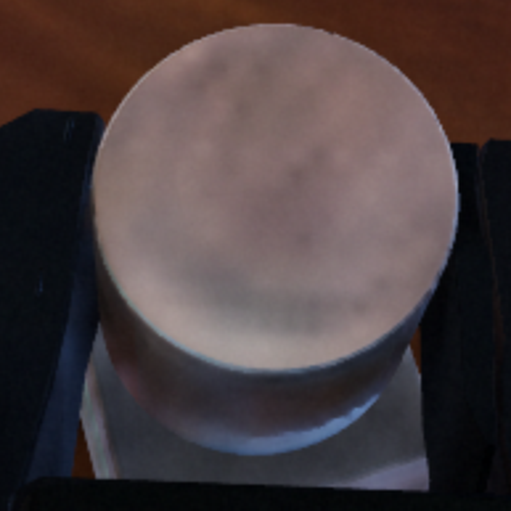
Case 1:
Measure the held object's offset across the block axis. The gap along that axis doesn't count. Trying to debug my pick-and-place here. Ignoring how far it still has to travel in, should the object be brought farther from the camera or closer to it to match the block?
Closer
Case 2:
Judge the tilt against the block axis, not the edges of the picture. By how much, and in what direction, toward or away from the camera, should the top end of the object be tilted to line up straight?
5° away from the camera
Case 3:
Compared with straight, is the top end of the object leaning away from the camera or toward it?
Toward
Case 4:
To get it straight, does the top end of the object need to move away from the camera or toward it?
Away
